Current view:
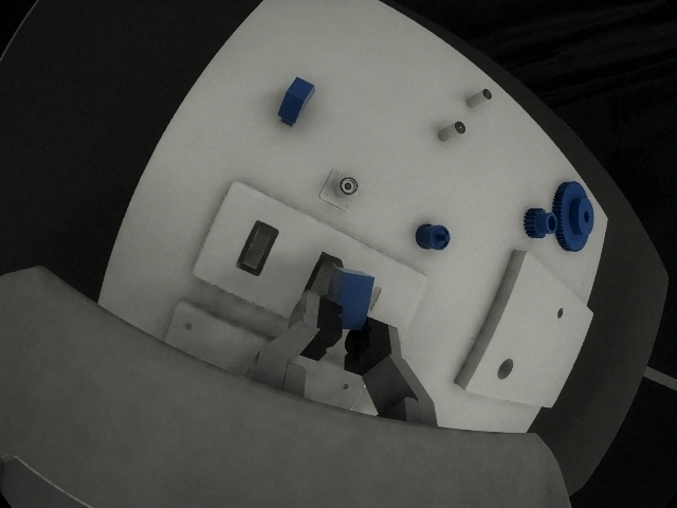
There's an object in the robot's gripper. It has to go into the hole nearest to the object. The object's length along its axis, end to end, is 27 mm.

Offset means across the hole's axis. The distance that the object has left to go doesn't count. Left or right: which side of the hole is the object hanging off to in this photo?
right
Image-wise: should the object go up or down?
Up
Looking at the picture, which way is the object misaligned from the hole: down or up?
Down
